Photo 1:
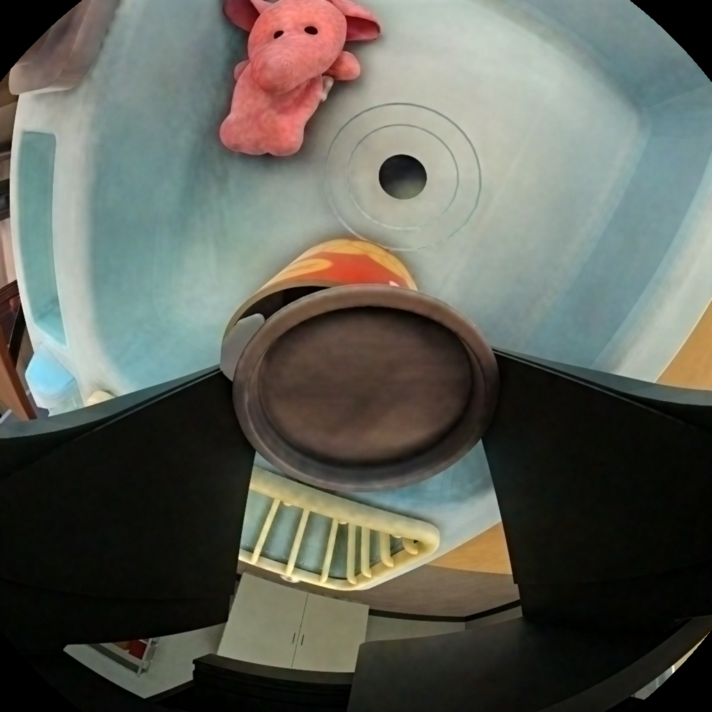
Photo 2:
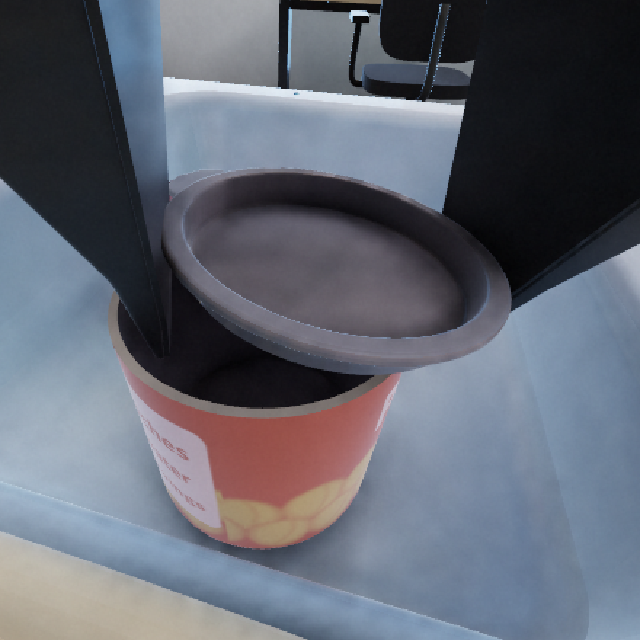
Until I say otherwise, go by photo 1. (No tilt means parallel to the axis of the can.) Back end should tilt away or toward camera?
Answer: away
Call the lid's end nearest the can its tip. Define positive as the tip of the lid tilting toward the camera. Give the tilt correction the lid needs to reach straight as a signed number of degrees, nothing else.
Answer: 3
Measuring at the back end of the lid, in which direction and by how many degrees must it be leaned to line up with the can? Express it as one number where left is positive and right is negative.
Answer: +8°
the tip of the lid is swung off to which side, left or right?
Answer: left
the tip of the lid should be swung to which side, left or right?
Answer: right
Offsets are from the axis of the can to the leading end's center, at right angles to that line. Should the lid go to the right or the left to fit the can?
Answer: It should go to the left.
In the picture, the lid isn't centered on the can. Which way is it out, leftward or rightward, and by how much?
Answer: Rightward, 12.6 mm
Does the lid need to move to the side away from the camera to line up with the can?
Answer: Yes
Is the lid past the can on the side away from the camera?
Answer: No
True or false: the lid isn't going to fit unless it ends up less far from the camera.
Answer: False
